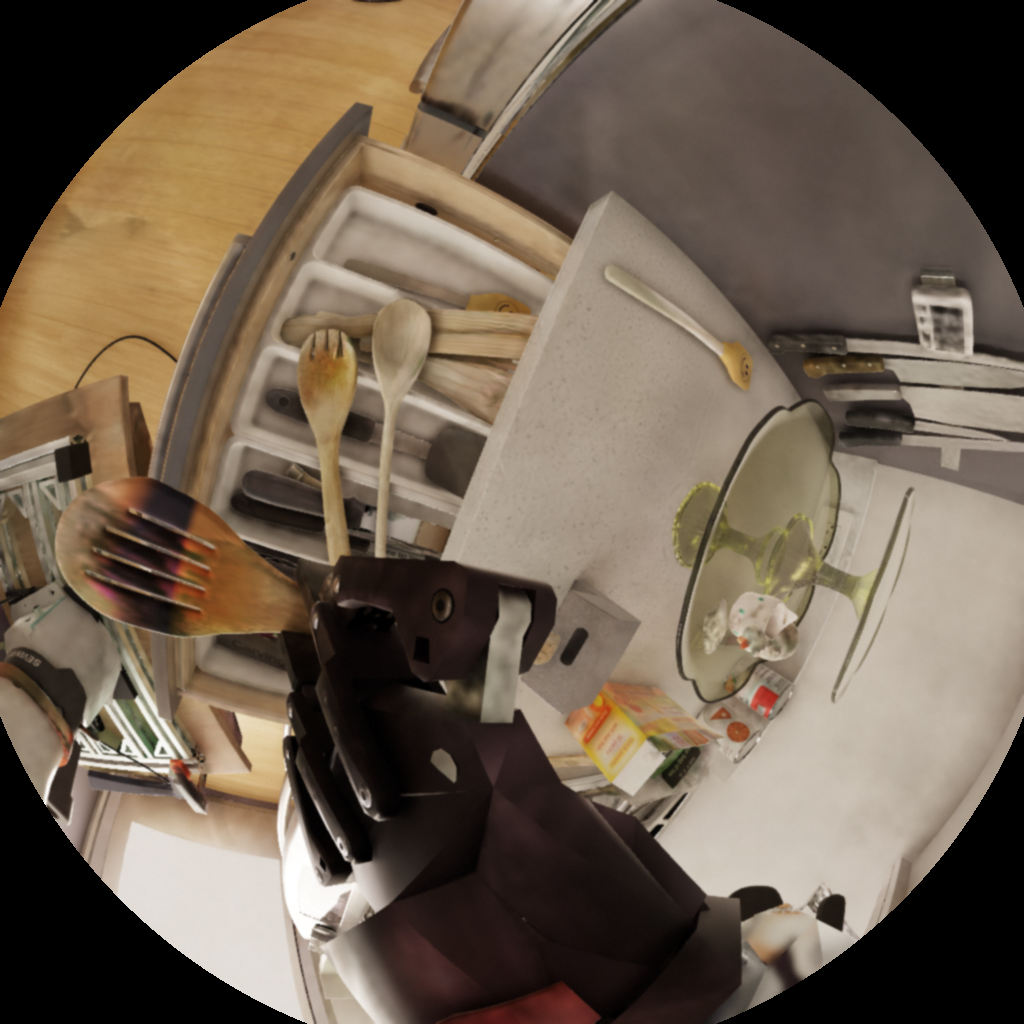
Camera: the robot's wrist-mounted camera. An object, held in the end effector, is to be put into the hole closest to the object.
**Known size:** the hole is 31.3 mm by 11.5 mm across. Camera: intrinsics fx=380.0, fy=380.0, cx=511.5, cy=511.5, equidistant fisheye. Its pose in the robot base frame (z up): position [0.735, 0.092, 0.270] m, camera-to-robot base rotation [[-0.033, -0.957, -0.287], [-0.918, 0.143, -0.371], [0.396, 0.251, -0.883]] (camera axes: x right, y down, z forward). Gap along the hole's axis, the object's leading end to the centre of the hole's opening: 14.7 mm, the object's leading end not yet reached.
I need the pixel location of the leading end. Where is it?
(554, 649)
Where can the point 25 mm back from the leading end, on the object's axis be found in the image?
(531, 647)
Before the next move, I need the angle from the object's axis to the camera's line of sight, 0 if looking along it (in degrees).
37 deg
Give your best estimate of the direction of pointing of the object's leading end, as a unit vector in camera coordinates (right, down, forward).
[0.68, 0.32, 0.66]
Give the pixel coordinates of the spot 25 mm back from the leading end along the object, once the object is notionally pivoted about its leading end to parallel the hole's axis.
(534, 649)
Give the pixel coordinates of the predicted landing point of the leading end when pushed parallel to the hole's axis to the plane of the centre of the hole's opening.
(564, 648)
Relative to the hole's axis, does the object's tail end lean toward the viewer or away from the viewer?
away
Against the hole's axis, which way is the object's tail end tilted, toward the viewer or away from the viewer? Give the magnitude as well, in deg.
away, 6 deg
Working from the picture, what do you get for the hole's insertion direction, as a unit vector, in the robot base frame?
[-0.50, -0.79, -0.36]
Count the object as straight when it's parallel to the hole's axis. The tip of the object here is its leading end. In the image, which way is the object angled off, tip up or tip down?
Tip down
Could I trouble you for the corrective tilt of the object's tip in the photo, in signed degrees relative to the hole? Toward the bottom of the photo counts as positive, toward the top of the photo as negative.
-4°
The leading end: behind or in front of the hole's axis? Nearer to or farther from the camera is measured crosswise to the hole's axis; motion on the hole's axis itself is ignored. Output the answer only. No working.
behind
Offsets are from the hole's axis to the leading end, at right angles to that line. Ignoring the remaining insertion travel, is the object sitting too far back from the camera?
Yes.
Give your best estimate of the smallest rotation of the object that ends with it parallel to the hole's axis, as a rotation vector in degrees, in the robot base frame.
[6, -4, 0]
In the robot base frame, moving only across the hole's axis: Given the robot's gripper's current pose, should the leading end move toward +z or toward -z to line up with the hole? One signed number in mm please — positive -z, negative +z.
-5
